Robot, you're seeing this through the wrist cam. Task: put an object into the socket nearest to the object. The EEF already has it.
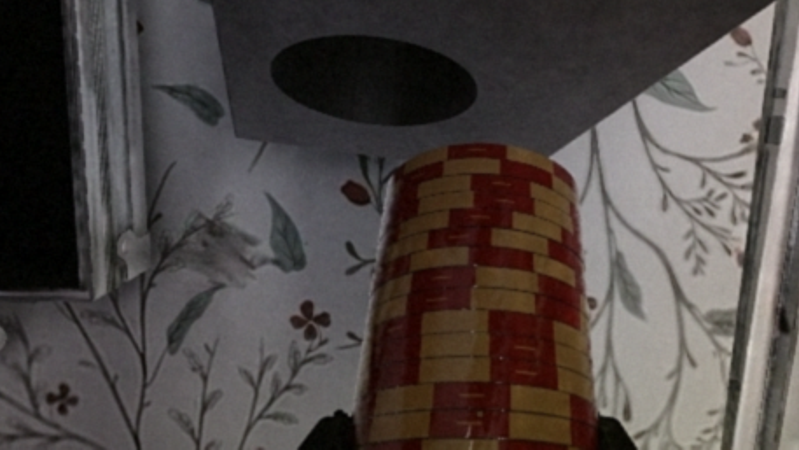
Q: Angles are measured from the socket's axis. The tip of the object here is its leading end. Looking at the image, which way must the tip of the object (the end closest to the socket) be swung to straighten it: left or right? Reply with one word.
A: left
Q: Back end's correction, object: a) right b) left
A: a
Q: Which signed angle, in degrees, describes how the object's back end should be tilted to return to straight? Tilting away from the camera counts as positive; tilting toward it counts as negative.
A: +16°
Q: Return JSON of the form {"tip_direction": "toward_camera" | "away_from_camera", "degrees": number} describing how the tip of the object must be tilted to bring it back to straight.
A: {"tip_direction": "toward_camera", "degrees": 16}
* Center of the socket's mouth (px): (377, 88)
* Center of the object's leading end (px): (483, 198)
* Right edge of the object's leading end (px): (576, 206)
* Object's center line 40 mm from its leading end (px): (476, 409)
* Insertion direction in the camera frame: [0.02, -0.93, 0.36]
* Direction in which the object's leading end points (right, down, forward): [0.01, -0.80, 0.60]
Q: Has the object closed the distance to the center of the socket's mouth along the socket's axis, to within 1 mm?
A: No
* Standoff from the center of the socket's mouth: 25 mm
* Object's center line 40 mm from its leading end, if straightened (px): (477, 412)
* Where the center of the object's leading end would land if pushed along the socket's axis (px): (486, 90)
